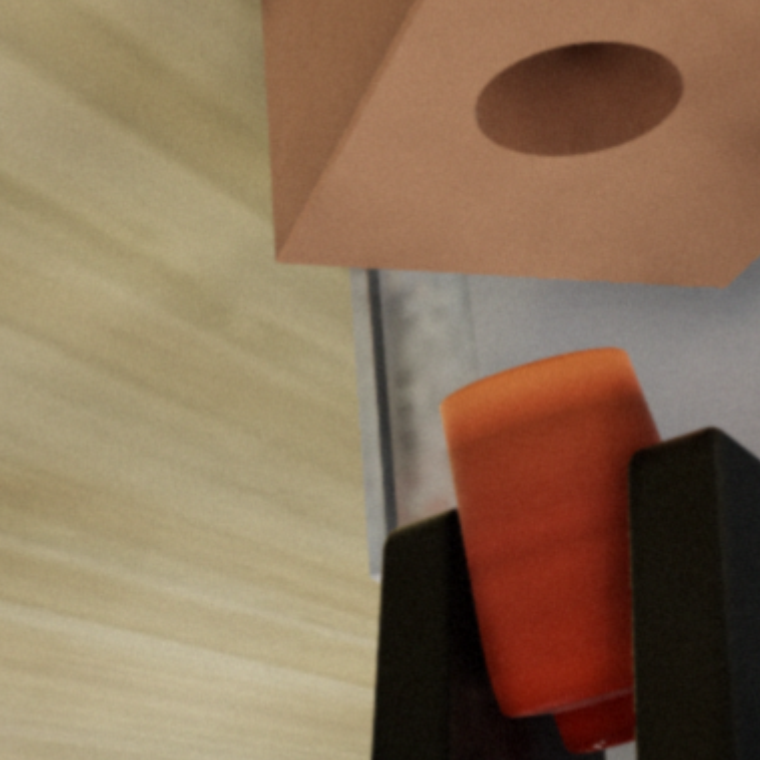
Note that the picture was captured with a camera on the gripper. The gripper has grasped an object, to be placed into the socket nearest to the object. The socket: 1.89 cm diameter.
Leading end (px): (532, 377)
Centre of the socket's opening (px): (579, 102)
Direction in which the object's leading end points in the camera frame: [-0.27, -0.92, 0.28]
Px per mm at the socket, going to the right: 11.1
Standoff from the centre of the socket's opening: 26.2 mm
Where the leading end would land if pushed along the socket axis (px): (493, 102)

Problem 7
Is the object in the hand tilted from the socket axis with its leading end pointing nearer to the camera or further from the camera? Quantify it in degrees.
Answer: Nearer, 13°

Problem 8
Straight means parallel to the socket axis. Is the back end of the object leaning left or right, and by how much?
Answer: Right, 7°

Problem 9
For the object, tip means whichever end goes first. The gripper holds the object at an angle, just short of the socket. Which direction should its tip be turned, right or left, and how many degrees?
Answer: Right, 7 degrees

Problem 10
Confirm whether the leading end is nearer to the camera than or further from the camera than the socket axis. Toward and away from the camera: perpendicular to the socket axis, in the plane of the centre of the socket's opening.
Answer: Nearer
